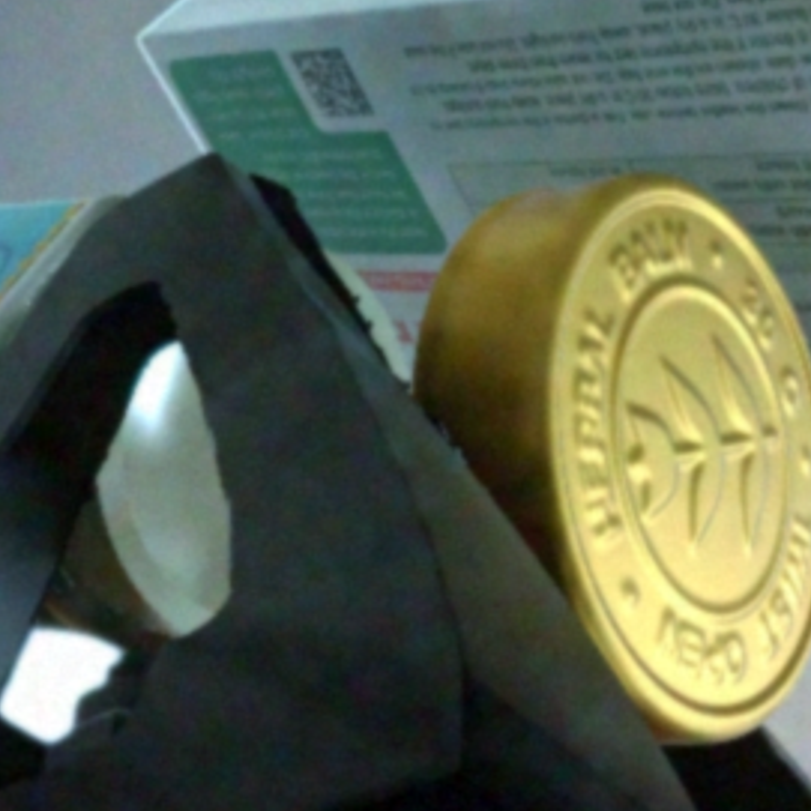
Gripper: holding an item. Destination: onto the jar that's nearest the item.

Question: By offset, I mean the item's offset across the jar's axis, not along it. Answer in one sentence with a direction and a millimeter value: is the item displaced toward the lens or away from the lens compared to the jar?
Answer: It is displaced 0.8 mm toward the lens.
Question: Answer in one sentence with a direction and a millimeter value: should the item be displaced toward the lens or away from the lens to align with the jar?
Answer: It should be displaced 0.8 mm away from the lens.
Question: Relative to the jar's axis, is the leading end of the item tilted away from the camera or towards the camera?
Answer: Towards
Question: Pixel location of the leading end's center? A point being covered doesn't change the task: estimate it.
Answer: (581, 465)
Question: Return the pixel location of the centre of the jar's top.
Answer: (267, 440)
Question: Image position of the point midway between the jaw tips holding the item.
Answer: (396, 370)
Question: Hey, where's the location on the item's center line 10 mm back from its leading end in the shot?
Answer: (702, 449)
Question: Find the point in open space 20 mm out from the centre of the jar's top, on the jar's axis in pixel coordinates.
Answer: (434, 453)
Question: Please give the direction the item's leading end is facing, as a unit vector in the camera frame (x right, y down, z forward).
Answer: [-0.78, 0.16, 0.60]
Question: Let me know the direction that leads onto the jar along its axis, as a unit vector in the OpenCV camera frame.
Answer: [-0.70, 0.00, 0.71]
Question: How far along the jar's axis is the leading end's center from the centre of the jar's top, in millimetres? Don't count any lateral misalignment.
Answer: 35.6 mm
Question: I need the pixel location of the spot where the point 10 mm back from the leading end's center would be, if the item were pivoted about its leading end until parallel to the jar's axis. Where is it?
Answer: (694, 474)
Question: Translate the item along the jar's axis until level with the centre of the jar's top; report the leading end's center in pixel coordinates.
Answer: (260, 440)
